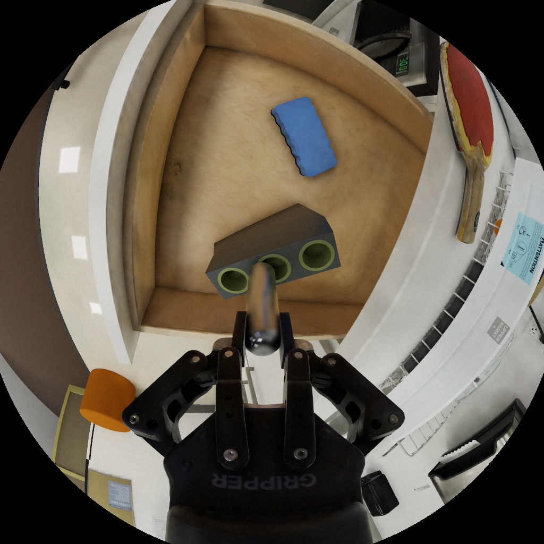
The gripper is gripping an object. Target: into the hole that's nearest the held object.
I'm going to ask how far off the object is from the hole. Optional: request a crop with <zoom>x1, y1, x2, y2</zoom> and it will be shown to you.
<zoom>180, 210, 320, 350</zoom>
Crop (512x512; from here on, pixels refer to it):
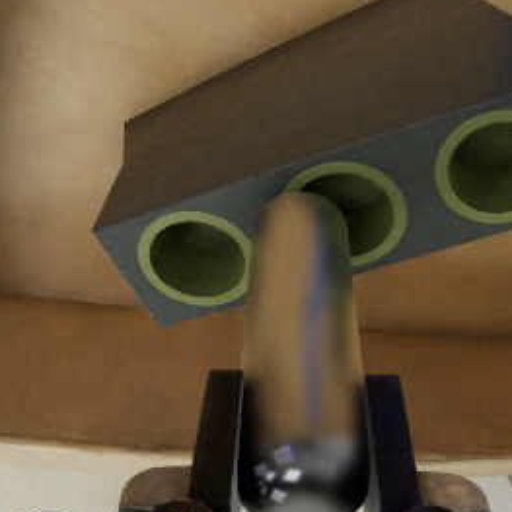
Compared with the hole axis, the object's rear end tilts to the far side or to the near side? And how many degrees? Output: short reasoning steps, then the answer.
Leading end at (300,229)
50 mm back along its center line: (301,353)
If it were straight, that would be at (287,363)
The difference has a component of 10.6 px to the near side
At about 3.03 px/mm, that's 10.6 / 3.03 = 3.5 mm
Its rear end leans asin(3.5 / 50) = 4° that way, so its leading end points to the far side
=> near side, 4°
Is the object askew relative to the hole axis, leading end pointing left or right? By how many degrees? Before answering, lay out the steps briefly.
Leading end at (300,229)
50 mm back along its center line: (301,353)
If it were straight, that would be at (287,363)
The difference has a component of 14.0 px right
At about 4.5 px/mm, that's 14.0 / 4.5 = 3.1 mm
Its rear end leans asin(3.1 / 50) = 4° that way, so its leading end points left
=> left, 4°
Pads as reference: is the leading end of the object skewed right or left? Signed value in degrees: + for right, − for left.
-1
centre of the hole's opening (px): (341,217)
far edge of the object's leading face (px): (298,267)
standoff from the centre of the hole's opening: 6.1 mm
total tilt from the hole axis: 5°
